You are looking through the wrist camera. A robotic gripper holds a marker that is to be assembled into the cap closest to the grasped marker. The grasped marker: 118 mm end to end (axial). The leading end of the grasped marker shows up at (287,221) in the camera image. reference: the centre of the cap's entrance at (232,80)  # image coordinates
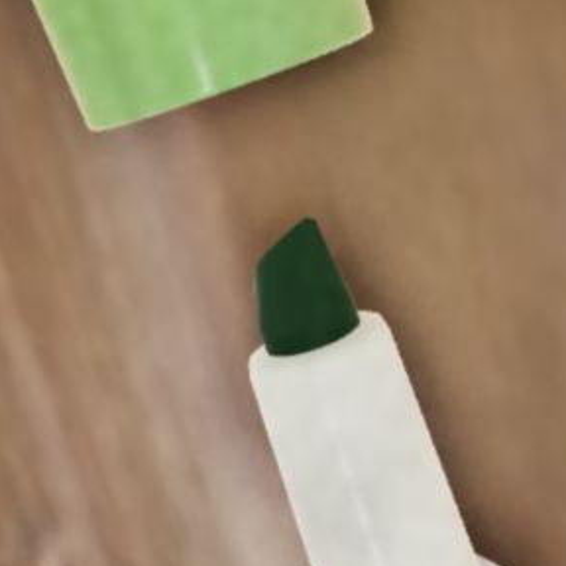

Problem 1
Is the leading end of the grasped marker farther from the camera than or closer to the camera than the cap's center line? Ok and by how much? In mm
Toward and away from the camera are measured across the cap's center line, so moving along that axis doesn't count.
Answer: Can't tell exactly from this view: somewhere between 6.0 mm closer and 5.0 mm farther. A closer look or another angle would help.

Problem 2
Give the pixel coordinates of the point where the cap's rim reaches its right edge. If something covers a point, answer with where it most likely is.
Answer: (353,37)

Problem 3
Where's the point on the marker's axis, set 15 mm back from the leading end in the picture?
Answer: (374,472)

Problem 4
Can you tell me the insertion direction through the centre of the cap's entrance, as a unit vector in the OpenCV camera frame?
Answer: [-0.33, -0.91, -0.24]

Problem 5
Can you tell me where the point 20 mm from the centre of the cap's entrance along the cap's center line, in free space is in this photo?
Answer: (356,418)

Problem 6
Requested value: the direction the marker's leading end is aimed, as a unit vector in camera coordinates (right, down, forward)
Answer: [-0.31, -0.92, -0.24]

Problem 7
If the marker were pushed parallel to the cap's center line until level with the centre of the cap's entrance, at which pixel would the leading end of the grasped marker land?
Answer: (235,80)
